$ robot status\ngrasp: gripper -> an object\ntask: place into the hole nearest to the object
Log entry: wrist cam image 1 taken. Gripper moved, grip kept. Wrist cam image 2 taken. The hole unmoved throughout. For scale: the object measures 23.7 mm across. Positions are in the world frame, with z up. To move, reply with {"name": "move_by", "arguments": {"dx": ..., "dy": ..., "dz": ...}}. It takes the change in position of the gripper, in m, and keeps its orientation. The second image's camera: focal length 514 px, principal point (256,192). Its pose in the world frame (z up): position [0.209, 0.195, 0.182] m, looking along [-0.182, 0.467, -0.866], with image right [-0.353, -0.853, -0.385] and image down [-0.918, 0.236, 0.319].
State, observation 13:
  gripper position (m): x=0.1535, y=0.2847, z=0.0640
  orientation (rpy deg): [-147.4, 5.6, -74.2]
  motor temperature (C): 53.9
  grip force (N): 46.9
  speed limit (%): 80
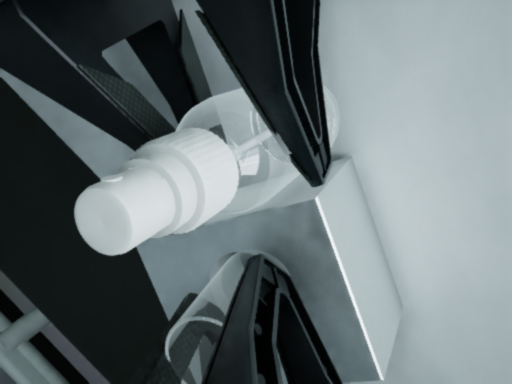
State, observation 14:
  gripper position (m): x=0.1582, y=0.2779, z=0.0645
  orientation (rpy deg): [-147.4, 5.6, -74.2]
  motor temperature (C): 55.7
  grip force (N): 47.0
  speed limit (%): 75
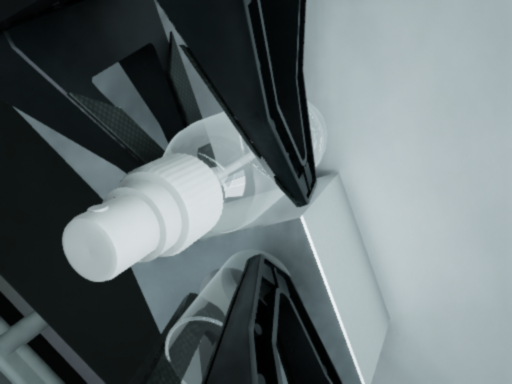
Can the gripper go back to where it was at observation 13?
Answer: {"name": "move_by", "arguments": {"dx": -0.0047, "dy": 0.0068, "dz": -0.0005}}

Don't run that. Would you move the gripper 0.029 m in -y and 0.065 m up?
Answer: {"name": "move_by", "arguments": {"dx": 0.0000, "dy": -0.0290, "dz": 0.0650}}
